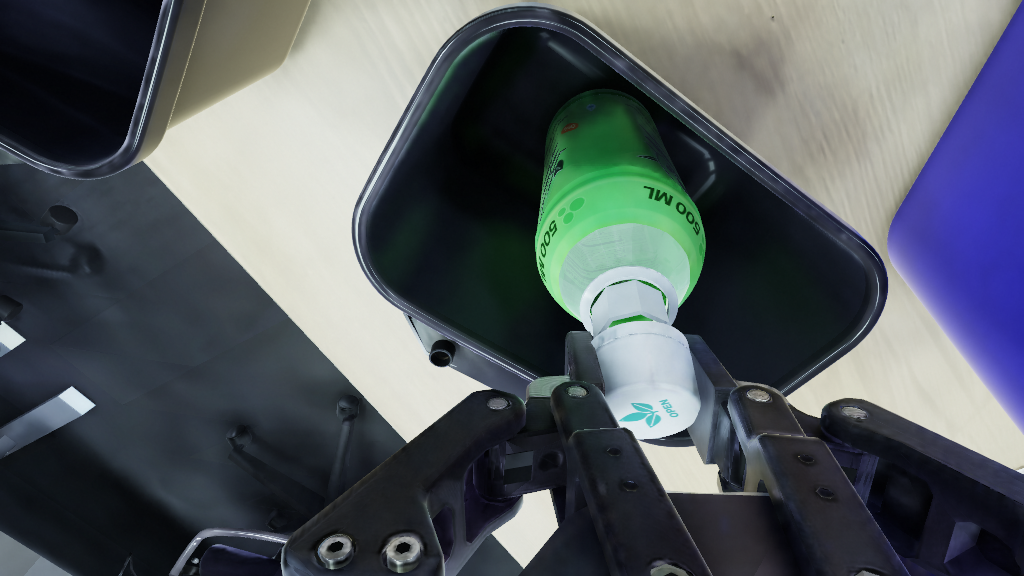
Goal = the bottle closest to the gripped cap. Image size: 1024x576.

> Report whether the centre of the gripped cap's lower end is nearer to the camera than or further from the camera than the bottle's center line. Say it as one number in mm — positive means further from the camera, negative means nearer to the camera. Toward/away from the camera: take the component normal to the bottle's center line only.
0.0

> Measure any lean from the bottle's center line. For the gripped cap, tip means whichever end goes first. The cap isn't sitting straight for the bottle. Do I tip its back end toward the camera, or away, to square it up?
Toward
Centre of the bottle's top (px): (634, 343)
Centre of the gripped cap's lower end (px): (636, 351)
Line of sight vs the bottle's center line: 38°
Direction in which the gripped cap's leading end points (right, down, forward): [0.04, -0.73, 0.68]
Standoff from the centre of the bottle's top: 3.9 mm
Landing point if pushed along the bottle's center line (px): (634, 343)
